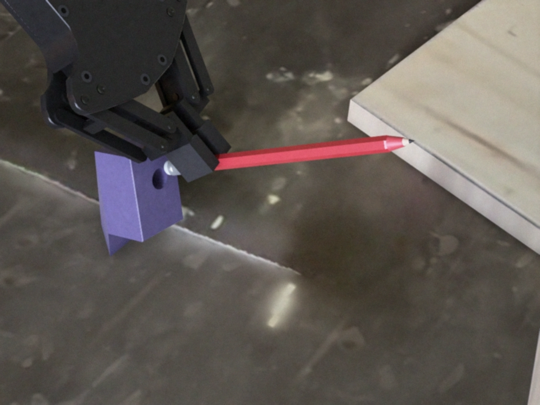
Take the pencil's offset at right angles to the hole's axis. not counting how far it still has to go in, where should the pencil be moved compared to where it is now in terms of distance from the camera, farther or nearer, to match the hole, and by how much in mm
farther, 4 mm
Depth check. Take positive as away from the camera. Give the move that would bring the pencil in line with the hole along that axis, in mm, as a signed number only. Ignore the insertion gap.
+4
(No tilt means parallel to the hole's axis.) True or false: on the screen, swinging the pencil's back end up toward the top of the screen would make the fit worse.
True
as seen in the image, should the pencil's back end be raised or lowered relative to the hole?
it should be lowered.
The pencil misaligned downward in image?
No
